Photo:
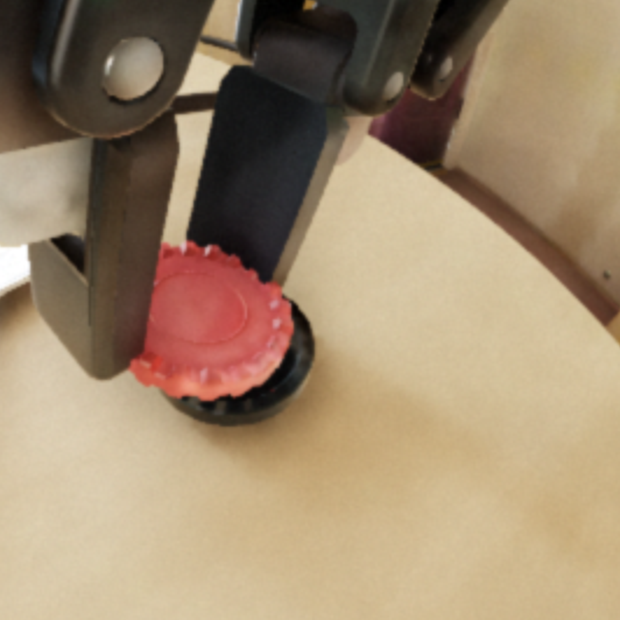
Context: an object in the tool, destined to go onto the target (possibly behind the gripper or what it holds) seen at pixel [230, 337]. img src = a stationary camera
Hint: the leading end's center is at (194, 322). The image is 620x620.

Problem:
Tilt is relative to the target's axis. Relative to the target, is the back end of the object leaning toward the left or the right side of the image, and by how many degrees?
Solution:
Toward the right side, 12.9 degrees
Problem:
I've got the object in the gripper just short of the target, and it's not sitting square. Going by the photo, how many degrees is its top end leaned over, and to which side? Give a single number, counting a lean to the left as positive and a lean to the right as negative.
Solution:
-12.9°
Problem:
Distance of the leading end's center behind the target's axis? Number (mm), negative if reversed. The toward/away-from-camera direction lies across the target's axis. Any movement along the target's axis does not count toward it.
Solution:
-2
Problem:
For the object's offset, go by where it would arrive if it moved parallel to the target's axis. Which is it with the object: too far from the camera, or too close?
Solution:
Too close to the camera, 2 mm.
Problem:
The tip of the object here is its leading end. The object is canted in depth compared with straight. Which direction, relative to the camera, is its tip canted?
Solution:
Toward the camera
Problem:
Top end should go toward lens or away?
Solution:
toward
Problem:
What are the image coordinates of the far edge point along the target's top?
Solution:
(225, 276)
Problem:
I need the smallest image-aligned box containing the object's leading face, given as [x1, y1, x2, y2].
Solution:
[99, 262, 284, 402]
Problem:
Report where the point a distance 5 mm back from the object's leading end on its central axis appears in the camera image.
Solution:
(199, 301)
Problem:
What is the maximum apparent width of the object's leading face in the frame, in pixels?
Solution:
187 px
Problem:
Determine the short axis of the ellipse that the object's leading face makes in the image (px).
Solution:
137 px
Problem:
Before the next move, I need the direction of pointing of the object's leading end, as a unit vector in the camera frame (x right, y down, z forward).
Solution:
[-0.22, 0.58, 0.79]
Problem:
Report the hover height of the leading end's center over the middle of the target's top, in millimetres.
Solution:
8 mm
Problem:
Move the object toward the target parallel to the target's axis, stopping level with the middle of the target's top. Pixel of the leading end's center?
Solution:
(197, 348)
